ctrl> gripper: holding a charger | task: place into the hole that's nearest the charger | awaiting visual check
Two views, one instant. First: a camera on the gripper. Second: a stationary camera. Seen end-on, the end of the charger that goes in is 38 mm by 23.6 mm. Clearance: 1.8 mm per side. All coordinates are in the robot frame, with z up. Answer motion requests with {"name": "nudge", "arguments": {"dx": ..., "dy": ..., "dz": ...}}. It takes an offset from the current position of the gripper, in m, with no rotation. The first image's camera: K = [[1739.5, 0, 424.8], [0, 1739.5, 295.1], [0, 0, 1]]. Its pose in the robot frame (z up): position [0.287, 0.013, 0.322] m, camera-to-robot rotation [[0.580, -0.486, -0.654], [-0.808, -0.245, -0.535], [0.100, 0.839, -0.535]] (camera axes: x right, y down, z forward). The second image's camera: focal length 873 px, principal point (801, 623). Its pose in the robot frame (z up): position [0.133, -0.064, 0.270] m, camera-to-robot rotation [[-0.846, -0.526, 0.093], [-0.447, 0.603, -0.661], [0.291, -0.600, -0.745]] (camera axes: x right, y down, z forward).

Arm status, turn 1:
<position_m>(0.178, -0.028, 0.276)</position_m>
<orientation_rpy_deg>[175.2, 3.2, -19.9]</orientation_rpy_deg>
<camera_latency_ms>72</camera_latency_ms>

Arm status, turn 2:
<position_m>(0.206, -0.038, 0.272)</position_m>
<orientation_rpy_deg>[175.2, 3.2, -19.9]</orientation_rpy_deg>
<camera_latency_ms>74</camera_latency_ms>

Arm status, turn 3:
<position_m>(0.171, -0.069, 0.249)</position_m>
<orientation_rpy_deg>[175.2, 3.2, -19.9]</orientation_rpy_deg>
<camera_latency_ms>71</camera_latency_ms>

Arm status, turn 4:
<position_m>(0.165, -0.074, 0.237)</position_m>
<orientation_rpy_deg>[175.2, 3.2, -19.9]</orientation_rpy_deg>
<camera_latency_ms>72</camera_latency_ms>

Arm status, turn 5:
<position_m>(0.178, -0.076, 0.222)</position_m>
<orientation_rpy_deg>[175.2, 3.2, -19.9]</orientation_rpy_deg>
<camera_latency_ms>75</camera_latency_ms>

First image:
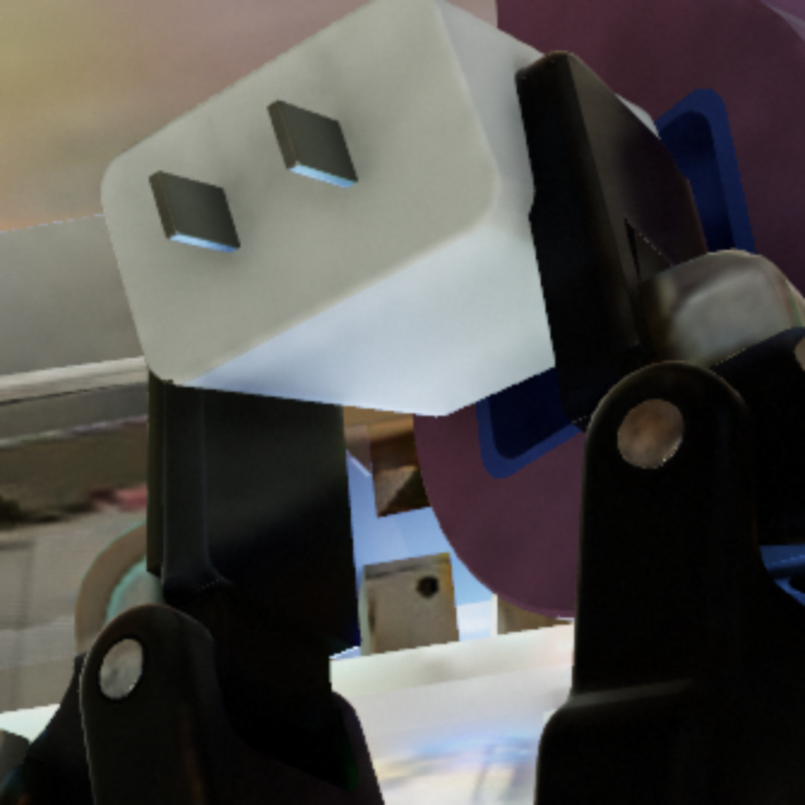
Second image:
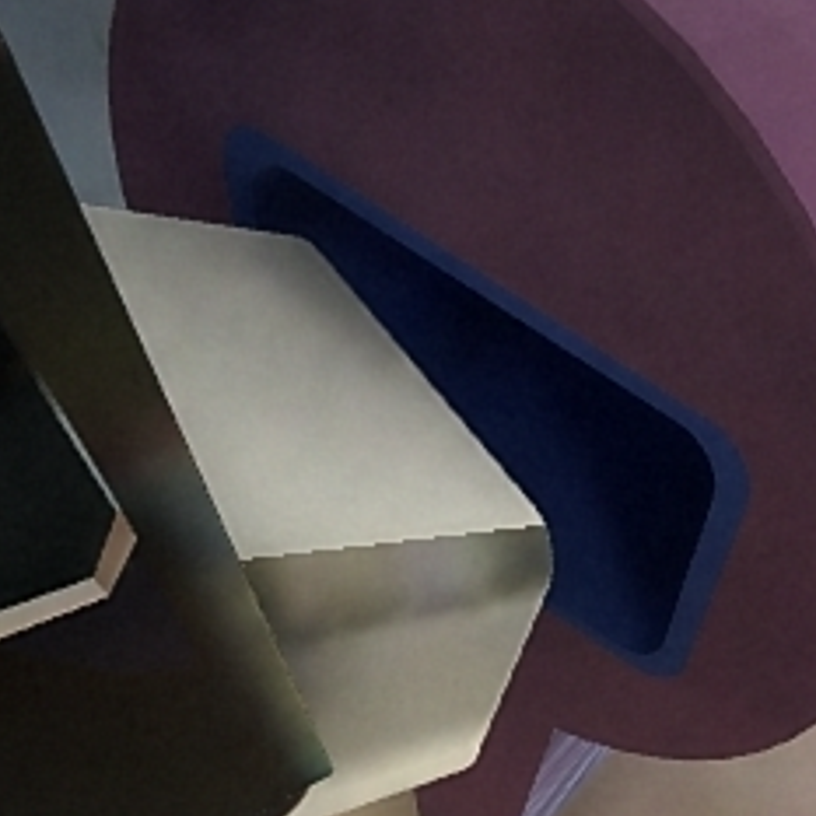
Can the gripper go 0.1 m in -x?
{"name": "nudge", "arguments": {"dx": -0.100, "dy": 0.000, "dz": 0.000}}

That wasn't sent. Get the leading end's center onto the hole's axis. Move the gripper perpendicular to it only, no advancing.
{"name": "nudge", "arguments": {"dx": 0.000, "dy": 0.000, "dz": 0.000}}
